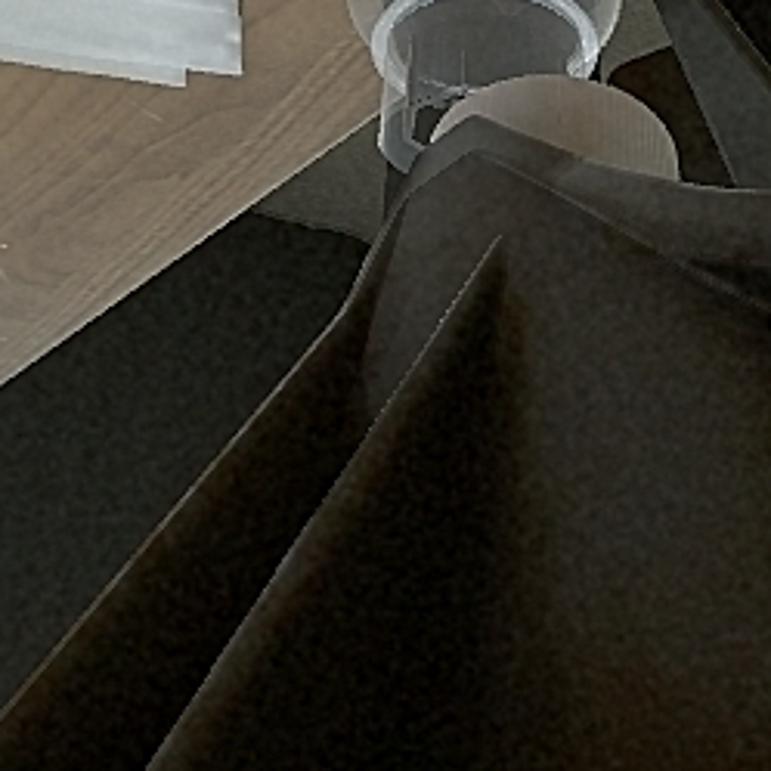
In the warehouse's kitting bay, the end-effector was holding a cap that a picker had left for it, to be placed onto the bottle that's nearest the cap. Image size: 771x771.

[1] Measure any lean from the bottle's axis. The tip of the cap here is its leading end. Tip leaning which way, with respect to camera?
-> Away from the camera.
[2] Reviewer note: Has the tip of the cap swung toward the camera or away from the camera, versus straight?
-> The tip has swung 16° away from the camera.
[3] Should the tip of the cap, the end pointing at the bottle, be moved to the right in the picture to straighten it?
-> No
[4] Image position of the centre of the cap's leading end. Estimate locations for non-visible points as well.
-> [551, 169]
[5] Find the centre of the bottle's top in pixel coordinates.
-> [484, 130]
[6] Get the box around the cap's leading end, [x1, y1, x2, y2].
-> [427, 73, 677, 247]
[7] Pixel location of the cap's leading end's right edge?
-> [676, 174]
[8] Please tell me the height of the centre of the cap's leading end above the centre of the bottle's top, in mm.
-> 7.1 mm
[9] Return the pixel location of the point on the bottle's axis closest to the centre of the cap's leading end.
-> [484, 172]
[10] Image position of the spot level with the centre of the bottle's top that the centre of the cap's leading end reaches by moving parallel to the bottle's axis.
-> [550, 128]
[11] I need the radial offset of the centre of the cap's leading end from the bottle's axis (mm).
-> 10.0 mm
